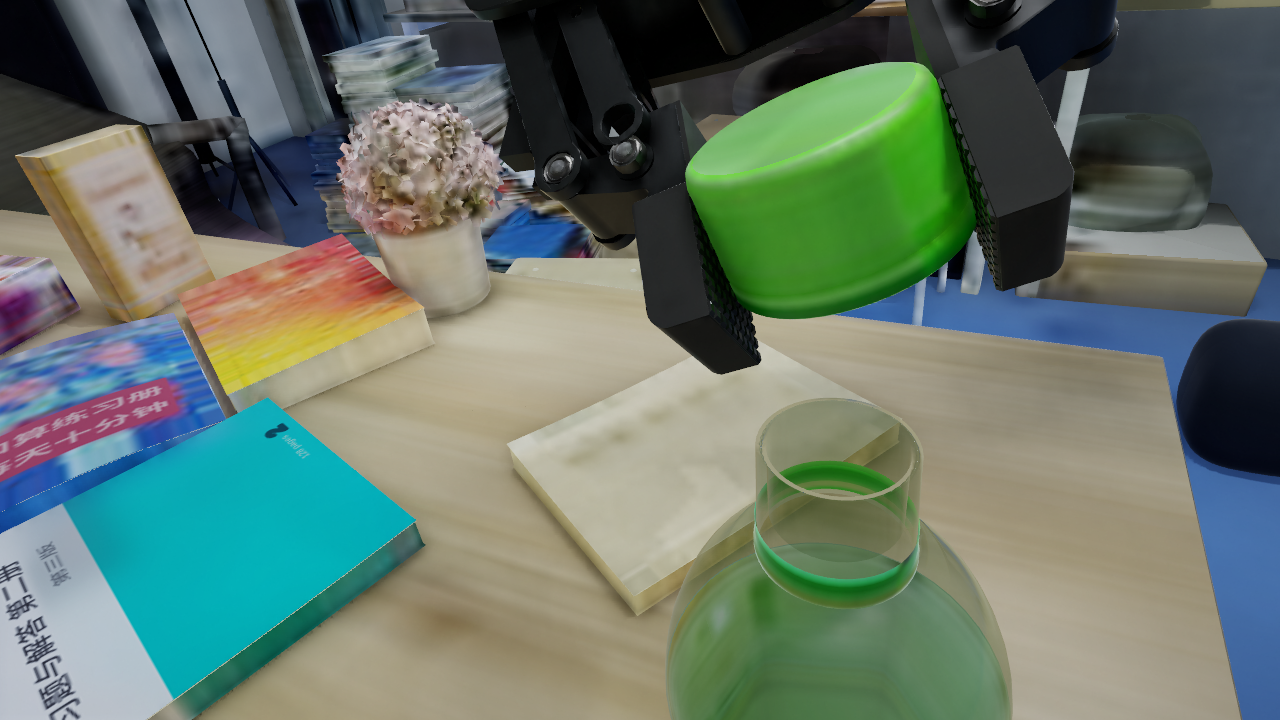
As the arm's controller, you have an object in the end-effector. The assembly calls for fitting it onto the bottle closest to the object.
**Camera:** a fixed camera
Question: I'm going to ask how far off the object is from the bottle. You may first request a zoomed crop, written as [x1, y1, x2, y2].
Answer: [580, 30, 1270, 720]
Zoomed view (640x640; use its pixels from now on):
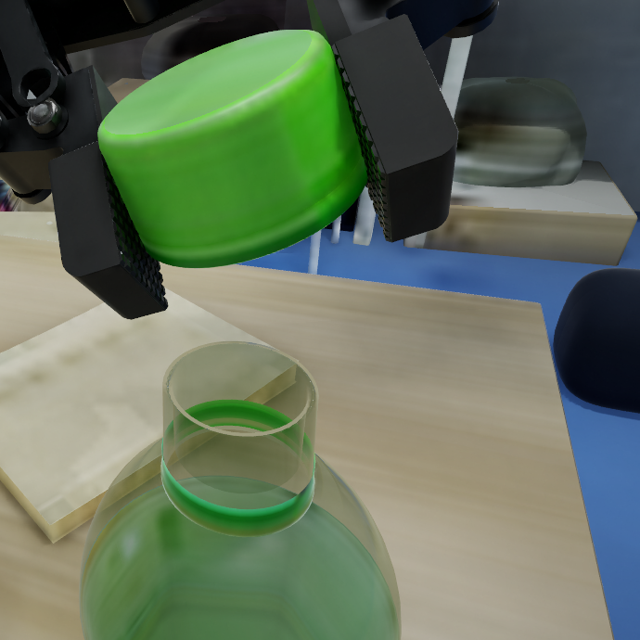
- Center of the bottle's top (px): (238, 386)
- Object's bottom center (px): (248, 203)
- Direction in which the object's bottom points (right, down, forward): [0.43, 0.78, 0.45]
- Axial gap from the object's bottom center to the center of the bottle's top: 0.0338 m
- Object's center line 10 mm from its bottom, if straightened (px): (253, 131)
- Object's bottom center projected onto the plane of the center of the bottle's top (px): (236, 392)

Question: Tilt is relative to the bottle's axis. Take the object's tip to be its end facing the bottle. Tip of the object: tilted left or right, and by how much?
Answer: Right by 20.0°

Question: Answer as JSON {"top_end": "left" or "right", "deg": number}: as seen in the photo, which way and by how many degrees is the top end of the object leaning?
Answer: {"top_end": "left", "deg": 20.0}

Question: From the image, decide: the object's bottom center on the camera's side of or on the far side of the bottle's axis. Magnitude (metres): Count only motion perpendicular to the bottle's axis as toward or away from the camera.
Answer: 0.0017 m to the camera's side

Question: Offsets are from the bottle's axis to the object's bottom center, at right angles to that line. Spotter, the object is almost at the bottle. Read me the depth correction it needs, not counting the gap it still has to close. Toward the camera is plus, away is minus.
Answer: -1.7 mm
